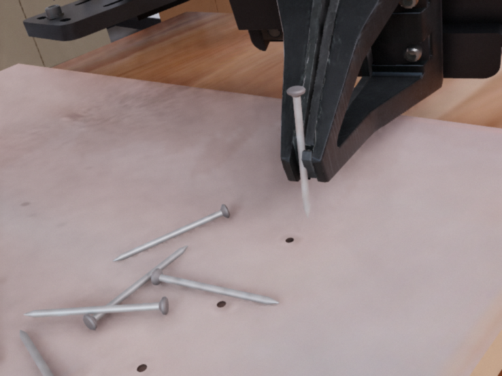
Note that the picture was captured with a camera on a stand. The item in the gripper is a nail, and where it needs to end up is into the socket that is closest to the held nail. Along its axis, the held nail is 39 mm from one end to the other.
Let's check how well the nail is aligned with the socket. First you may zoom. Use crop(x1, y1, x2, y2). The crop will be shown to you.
crop(220, 100, 390, 270)
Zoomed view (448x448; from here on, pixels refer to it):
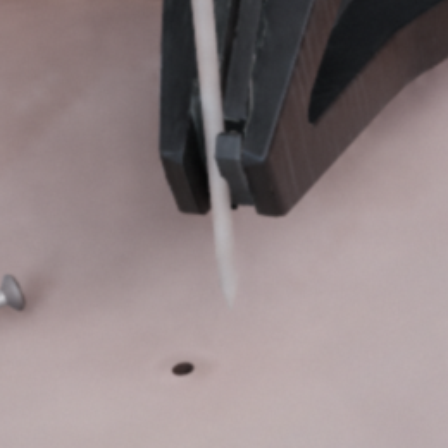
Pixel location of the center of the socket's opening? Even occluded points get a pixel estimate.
[183, 369]
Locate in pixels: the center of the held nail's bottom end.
[230, 309]
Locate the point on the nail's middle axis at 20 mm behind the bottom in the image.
[215, 142]
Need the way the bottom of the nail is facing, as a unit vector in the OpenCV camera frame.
[0.12, 0.86, 0.49]
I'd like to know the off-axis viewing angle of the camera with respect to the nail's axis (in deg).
57.4
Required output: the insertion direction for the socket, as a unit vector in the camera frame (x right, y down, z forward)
[0.20, 0.85, 0.48]
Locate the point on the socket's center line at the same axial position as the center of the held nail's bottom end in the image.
[171, 315]
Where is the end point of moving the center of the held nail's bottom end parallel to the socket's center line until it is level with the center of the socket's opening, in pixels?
[241, 363]
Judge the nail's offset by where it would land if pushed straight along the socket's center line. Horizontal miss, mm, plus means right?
6.3 mm
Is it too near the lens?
Yes
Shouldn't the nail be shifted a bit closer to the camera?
No
